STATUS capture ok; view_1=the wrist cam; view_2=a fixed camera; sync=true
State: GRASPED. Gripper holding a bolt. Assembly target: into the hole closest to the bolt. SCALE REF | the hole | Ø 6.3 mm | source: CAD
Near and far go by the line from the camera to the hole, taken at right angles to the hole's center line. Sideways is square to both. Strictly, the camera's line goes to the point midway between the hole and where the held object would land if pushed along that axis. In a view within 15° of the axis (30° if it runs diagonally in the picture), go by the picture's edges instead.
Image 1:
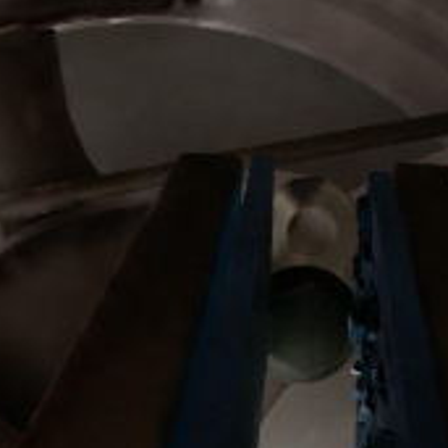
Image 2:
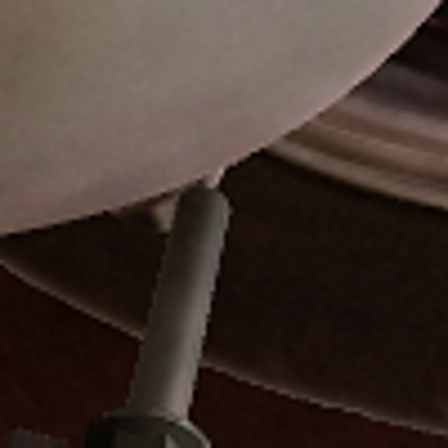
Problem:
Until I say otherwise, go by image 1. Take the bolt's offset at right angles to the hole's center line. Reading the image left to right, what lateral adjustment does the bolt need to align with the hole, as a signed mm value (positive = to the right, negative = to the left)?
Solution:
+6.7 mm
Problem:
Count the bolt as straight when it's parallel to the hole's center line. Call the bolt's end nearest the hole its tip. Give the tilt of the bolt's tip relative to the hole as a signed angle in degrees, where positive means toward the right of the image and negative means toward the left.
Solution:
+6°
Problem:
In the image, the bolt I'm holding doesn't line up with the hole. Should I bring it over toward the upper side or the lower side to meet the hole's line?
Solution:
upper
